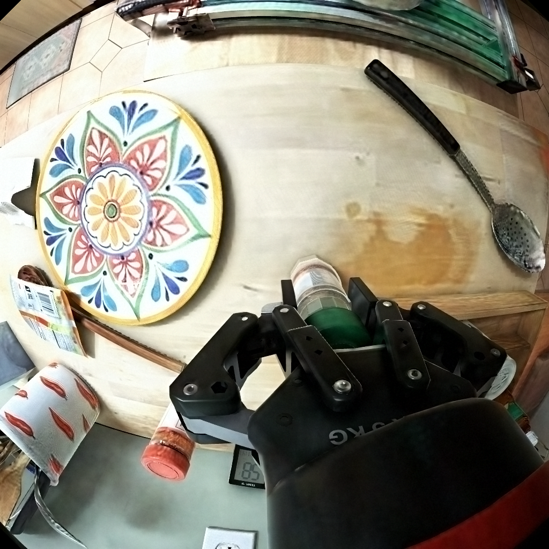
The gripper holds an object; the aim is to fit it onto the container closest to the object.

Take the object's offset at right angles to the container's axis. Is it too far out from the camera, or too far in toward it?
Too far in toward the camera, 2.2 mm.

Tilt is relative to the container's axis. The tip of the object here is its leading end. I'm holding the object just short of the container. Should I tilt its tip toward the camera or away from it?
Away from the camera.

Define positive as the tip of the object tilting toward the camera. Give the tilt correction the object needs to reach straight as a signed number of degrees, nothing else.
-9

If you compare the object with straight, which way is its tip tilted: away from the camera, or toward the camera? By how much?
Toward the camera, 9 degrees
